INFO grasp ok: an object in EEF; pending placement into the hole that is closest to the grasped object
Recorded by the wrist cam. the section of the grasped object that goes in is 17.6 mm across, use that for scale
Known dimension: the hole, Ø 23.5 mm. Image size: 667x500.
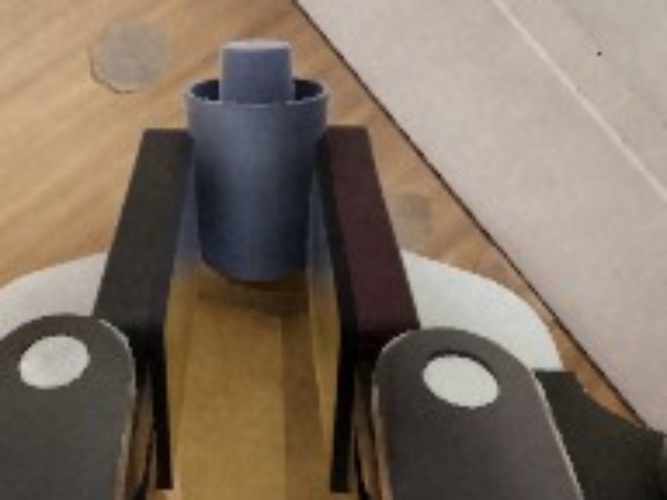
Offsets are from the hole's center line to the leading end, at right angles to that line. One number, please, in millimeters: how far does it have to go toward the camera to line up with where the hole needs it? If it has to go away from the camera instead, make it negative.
-15.3 mm

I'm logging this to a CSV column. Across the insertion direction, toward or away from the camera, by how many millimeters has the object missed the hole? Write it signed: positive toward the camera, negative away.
15.3

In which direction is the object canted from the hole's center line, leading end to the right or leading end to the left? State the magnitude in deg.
2° left
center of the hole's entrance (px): (284, 254)
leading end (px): (257, 256)
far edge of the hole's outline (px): (282, 223)
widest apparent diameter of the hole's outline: 154 px
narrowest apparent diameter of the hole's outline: 68 px
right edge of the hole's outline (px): (361, 253)
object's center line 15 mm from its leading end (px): (256, 147)
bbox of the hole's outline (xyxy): [208, 223, 362, 291]
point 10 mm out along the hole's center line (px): (282, 193)

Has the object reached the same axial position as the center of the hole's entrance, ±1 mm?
no
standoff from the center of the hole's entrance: 7.2 mm
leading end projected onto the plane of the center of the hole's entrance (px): (258, 304)
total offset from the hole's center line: 15.7 mm
